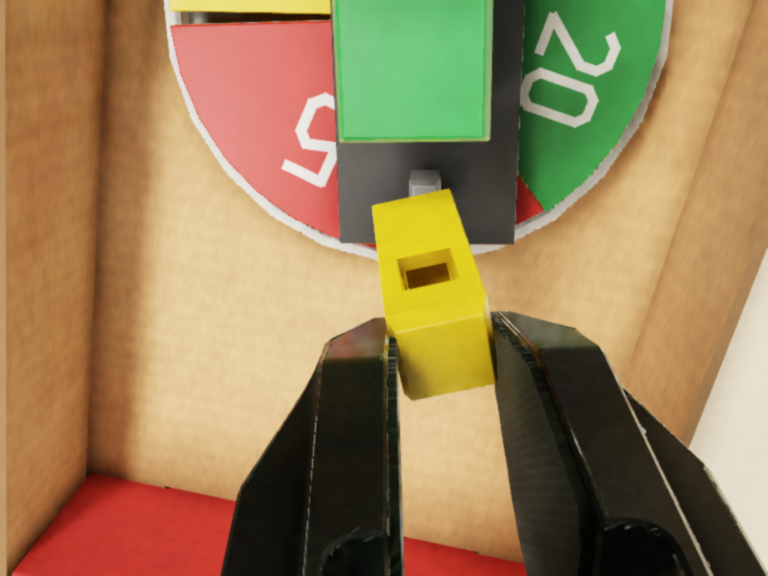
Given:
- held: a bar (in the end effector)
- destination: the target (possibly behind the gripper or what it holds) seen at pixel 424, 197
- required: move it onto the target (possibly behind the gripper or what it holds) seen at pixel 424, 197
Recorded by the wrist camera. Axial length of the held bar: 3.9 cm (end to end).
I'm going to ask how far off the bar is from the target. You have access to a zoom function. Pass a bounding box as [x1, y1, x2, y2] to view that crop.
[310, 150, 500, 340]
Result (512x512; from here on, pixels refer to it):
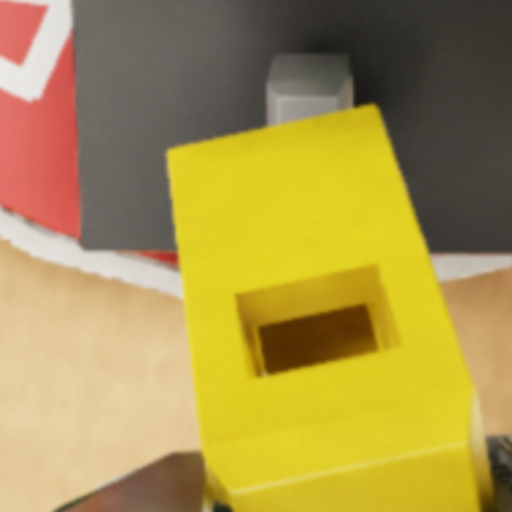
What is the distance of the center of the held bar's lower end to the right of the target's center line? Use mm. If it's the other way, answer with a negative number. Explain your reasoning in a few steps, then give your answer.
Leading end at [290, 218], target at [307, 127]
Gap along the axis ≈ 23.3 mm
Pushed straight on, it lands at [304, 133]
Its miss has a component of 3.0 px to the left
Scale that way ≈ 12.96 px/mm
Offset = 3.0 / 12.96 = 0.2 mm
=> -0.2
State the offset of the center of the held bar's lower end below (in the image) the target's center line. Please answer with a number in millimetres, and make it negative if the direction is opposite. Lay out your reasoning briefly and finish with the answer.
Leading end at [290, 218], target at [307, 127]
Gap along the axis ≈ 23.3 mm
Pushed straight on, it lands at [304, 133]
Its miss has a component of 5.7 px toward the bottom of the picture
Scale that way ≈ 12.66 px/mm
Offset = 5.7 / 12.66 = 0.5 mm
=> 0.5
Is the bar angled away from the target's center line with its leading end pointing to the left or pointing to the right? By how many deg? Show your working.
Leading end at [290, 218]
30 mm back along its center line: [347, 468]
If it were straight, that would be at [263, 379]
The difference has a component of 84.7 px to the right
At about 18.77 px/mm, that's 84.7 / 18.77 = 4.5 mm
Its rear end leans asin(4.5 / 30) = 9° that way, so its leading end points to the left
=> 9° left
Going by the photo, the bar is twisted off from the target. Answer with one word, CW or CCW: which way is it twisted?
CCW
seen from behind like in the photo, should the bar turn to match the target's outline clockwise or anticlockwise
clockwise
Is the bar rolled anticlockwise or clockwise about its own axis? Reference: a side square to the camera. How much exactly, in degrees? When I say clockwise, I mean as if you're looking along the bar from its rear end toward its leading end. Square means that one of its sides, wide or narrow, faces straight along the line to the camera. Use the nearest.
1° clockwise
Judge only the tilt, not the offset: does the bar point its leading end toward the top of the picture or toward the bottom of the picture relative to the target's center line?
up
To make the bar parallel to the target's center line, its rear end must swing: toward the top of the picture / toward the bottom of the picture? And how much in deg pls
10° up
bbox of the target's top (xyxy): [270, 90, 345, 164]
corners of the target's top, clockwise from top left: [270, 90], [345, 91], [345, 164], [270, 164]
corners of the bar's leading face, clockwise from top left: [165, 147], [376, 101], [409, 286], [209, 329]
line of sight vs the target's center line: 14°
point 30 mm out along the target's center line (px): [289, 242]
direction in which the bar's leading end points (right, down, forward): [-0.06, -0.51, 0.86]
